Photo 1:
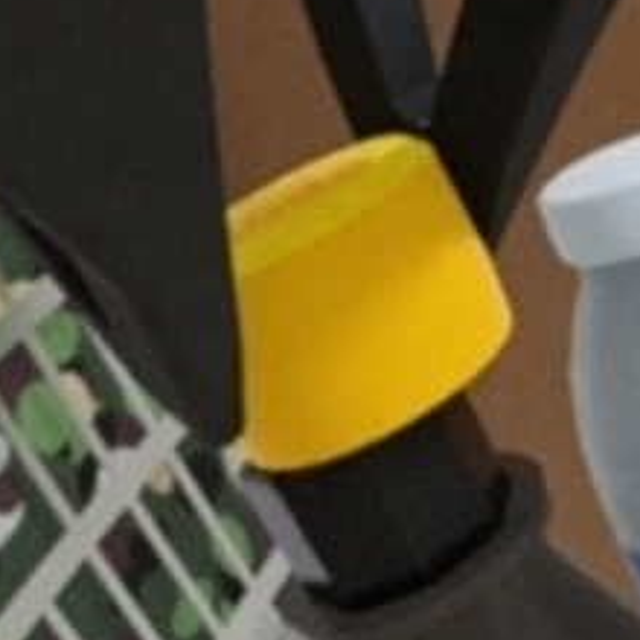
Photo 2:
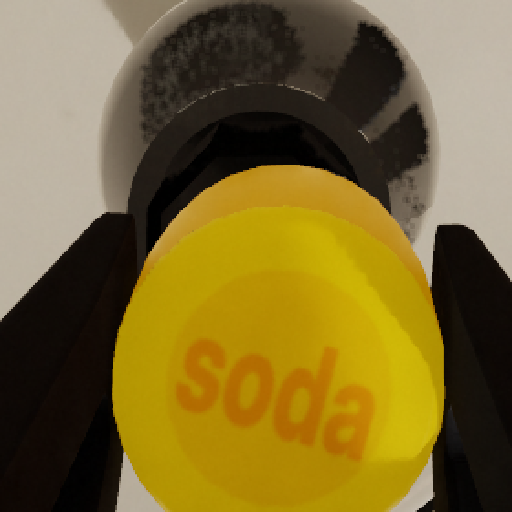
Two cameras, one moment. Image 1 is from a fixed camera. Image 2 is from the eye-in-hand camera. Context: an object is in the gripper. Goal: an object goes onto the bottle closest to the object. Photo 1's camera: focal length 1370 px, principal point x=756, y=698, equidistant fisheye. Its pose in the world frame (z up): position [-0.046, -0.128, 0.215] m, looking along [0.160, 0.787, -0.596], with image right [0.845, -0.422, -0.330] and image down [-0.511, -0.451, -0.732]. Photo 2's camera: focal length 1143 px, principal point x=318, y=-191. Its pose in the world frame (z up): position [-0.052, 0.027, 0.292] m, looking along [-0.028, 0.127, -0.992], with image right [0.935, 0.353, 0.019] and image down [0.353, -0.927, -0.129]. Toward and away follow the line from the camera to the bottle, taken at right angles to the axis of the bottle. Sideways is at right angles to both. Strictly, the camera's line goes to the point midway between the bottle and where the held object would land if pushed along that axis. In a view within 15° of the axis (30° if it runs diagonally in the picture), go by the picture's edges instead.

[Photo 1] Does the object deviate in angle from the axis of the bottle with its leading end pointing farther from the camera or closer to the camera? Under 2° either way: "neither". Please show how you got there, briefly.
Leading end at x=376, y=379
10 mm back along its center line: x=327, y=289
If it were straight, that would be at x=327, y=288
The difference has a component of 0.5 px closer to the camera
At about 2.5 px/mm, that's 0.5 / 2.5 = 0.2 mm
Its rear end leans asin(0.2 / 10) = 1° that way, so its leading end points farther from the camera
=> neither

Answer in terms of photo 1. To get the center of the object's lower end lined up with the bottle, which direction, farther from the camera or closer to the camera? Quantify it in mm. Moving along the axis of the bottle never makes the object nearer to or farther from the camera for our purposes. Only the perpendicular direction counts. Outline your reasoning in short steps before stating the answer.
Photo 1: leading end at x=376, y=379, bottle at x=341, y=416
Photo 2: leading end at x=284, y=309, bottle at x=254, y=253
Let g be the gap along the axis, d the offset away from photo 1's camera, and s the offset to the right in photo 1
s ≈ 4.5 mm
In photo 1 it looks 1.3 mm out along the axis: 0.95 g + 0.31 d - 0.01 s = 1.3
In photo 2 it looks 4.7 mm out along the axis: 0.24 g - 0.94 d + 0.23 s = 4.7
Solving: g = 2.5 mm, d = -3.3 mm
=> Farther, 3.3 mm

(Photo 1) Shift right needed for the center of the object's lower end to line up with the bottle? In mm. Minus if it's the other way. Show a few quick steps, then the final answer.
Leading end at x=376, y=379, bottle at x=341, y=416
Gap along the axis ≈ 2.5 mm
Pushed straight on, it lands at x=388, y=401
Its miss has a component of 48.1 px right
Scale that way ≈ 10.61 px/mm
Offset = 48.1 / 10.61 = 4.5 mm
=> -4.5
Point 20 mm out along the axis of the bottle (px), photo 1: x=243, y=236
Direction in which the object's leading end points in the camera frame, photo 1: [0.33, 0.72, 0.61]
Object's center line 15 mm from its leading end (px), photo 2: x=279, y=366
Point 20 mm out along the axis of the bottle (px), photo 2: x=245, y=315
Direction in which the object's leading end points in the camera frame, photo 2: [-0.01, 0.11, 0.99]
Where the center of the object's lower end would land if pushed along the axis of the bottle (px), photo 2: x=284, y=302
